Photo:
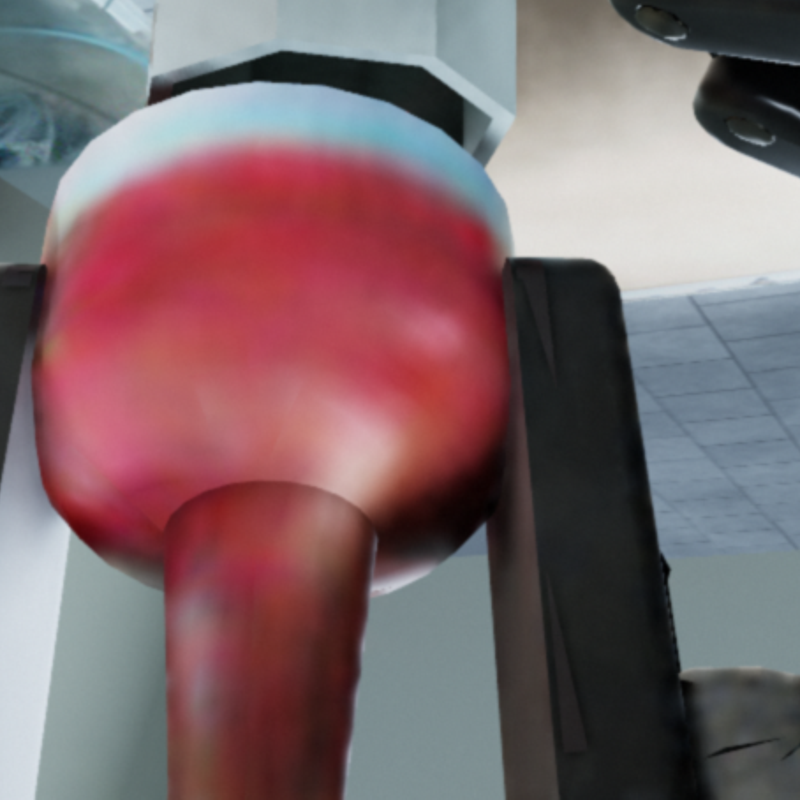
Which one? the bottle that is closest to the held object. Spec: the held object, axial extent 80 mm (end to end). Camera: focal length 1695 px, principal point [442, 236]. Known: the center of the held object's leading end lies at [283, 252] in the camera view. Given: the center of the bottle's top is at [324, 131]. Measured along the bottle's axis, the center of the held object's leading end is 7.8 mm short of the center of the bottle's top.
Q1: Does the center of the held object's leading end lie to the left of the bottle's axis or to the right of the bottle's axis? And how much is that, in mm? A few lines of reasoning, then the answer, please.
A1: Leading end at [283, 252], bottle at [324, 131]
Gap along the axis ≈ 7.8 mm
Pushed straight on, it lands at [288, 147]
Its miss has a component of 35.5 px to the left
Scale that way ≈ 14.75 px/mm
Offset = 35.5 / 14.75 = 2.4 mm
Answer: 2.4 mm left

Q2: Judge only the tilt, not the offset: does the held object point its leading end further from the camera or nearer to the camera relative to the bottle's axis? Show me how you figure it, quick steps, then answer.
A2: If it were straight, the held object would be seen about 69° from end-on
It's seen about 46° from end-on
Its tail end leans 69 - 46 = 23° nearer to the camera, so its leading end points further from the camera
Answer: Further

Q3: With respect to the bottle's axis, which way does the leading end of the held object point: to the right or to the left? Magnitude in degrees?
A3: 0°

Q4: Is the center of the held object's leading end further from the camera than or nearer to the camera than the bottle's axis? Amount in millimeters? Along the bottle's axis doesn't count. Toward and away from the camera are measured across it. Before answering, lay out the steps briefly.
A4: Leading end at [283, 252], bottle at [324, 131]
Gap along the axis ≈ 7.8 mm
Pushed straight on, it lands at [288, 147]
Its miss has a component of 17.5 px further from the camera
Scale that way ≈ 6.2 px/mm
Offset = 17.5 / 6.2 = 2.8 mm
Answer: 2.8 mm further
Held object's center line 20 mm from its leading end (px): [273, 497]
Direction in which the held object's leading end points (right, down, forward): [-0.03, -0.71, 0.70]
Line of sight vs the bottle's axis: 65°
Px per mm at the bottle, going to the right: 14.9
